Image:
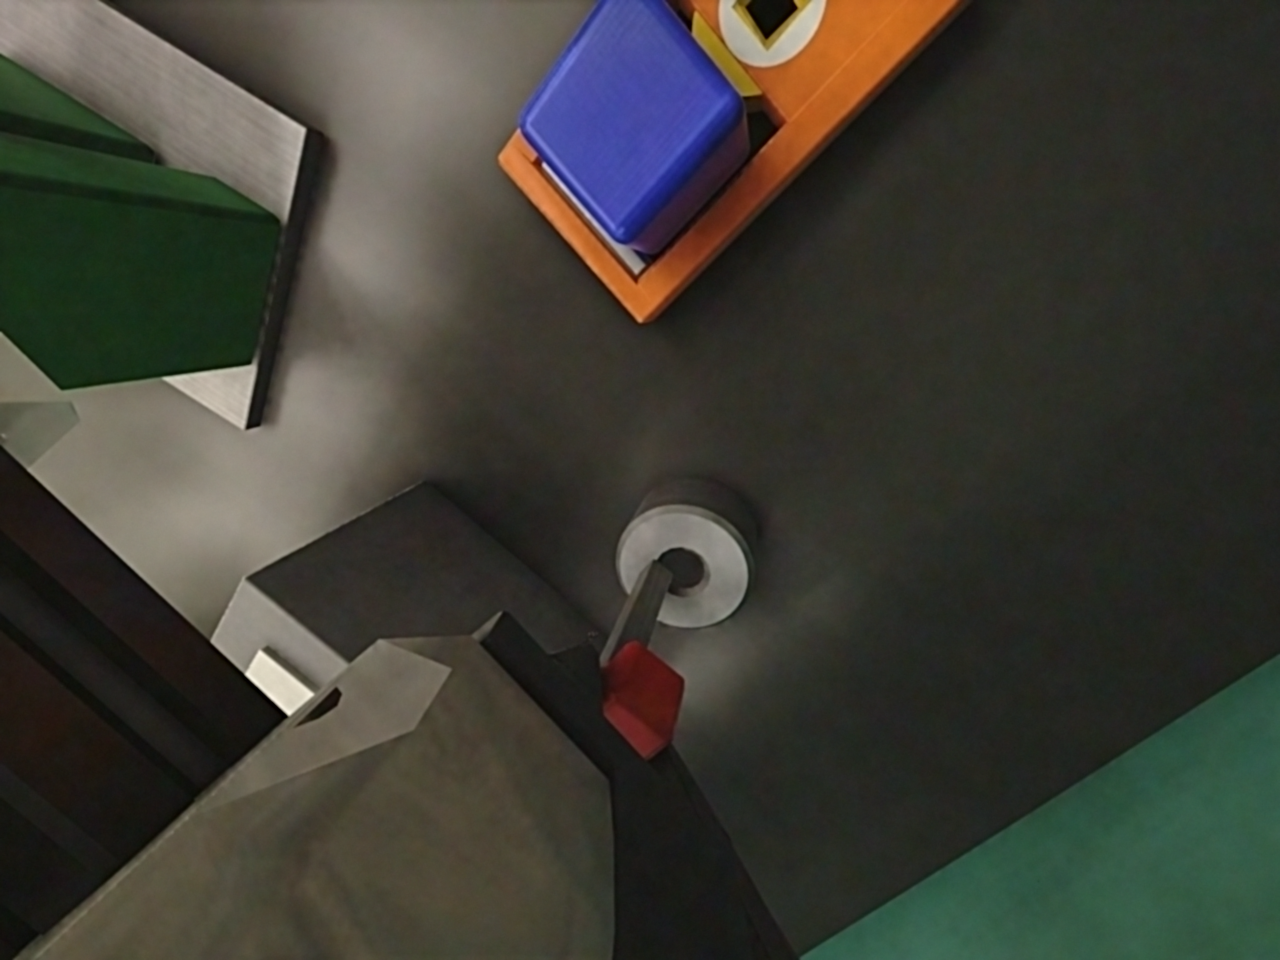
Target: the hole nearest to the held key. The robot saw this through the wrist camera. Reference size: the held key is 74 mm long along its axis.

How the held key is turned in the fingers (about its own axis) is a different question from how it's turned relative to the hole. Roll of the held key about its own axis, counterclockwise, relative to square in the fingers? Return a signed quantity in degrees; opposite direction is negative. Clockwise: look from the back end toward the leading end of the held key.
12
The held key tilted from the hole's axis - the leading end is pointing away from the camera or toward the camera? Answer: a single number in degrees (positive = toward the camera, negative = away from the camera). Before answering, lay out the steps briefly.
If it were straight, the held key would be seen about 32° from end-on
It's seen about 33° from end-on
Its back end leans 33 - 32 = 1° away from the camera, so its leading end points toward the camera
=> 1
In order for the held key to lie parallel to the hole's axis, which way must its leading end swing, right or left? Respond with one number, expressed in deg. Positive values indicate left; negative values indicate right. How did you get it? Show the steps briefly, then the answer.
Leading end at (656, 573)
50 mm back along its center line: (609, 687)
If it were straight, that would be at (611, 684)
The difference has a component of 1.0 px left
At about 4.49 px/mm, that's 1.0 / 4.49 = 0.2 mm
Its back end leans asin(0.2 / 50) = 0° that way
=> 0
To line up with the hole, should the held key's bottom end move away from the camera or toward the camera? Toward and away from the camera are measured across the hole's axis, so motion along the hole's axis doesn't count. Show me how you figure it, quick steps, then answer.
Leading end at (656, 573), hole at (682, 572)
Gap along the axis ≈ 1.7 mm
Pushed straight in, it lands at (657, 570)
Its miss has a component of 6.8 px away from the camera
Scale that way ≈ 2.76 px/mm
Offset = 6.8 / 2.76 = 2.5 mm
=> toward
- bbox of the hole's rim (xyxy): [656, 548, 708, 595]
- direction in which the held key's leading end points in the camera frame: [0.24, -0.35, 0.91]
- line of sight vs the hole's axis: 31°
